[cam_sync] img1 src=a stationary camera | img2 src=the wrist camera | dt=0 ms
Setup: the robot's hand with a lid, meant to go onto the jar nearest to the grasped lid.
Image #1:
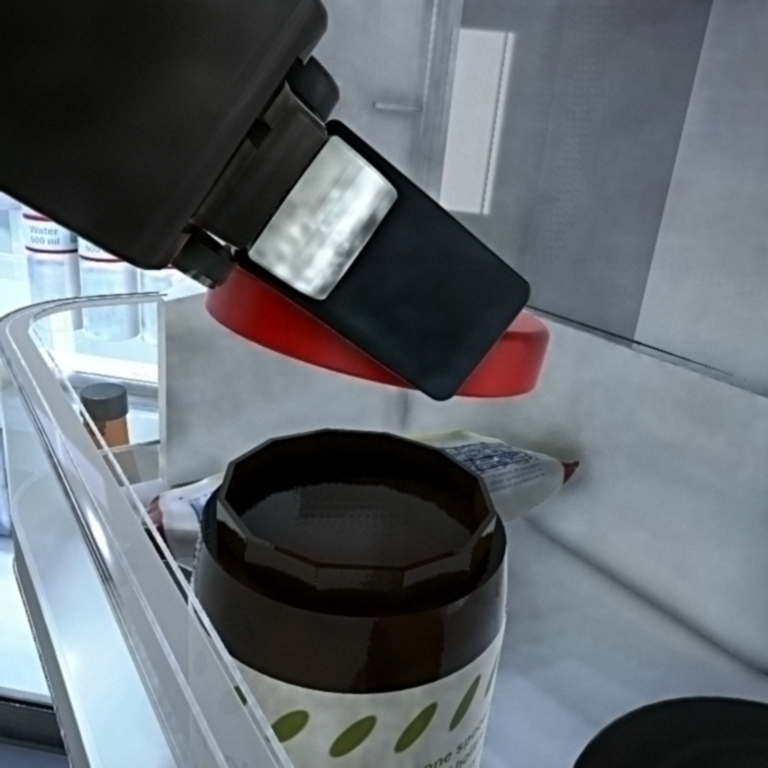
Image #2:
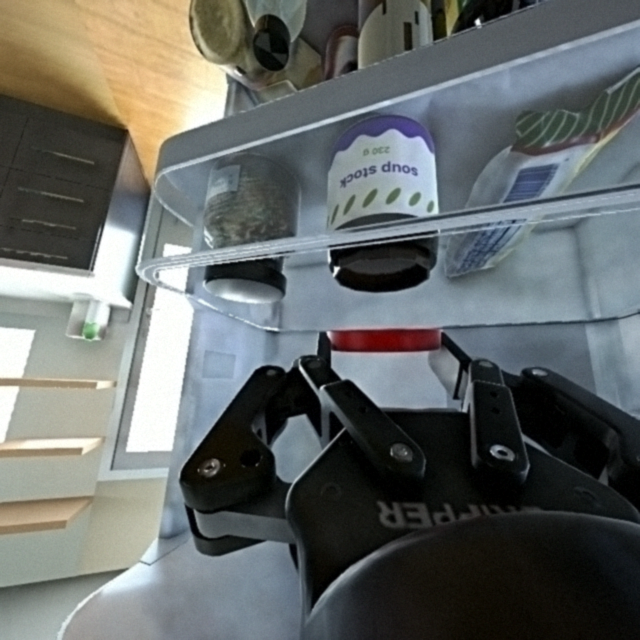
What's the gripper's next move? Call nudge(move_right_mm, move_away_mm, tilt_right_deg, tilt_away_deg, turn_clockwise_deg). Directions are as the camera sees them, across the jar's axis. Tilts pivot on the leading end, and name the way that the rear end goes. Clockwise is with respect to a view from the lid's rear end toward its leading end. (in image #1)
nudge(0.0, -0.6, -8, -6, 0)
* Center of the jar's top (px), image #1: (358, 486)
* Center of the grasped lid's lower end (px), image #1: (373, 338)
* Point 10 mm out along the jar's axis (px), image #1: (363, 444)
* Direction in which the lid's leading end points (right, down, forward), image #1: [-0.24, 0.94, 0.26]
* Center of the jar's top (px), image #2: (380, 278)
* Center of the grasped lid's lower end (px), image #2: (381, 330)
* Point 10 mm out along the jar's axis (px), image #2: (380, 293)
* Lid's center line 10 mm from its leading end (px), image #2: (381, 347)
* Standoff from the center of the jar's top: 32.4 mm
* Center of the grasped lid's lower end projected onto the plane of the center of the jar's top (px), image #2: (381, 278)
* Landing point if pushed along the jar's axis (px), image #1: (358, 485)
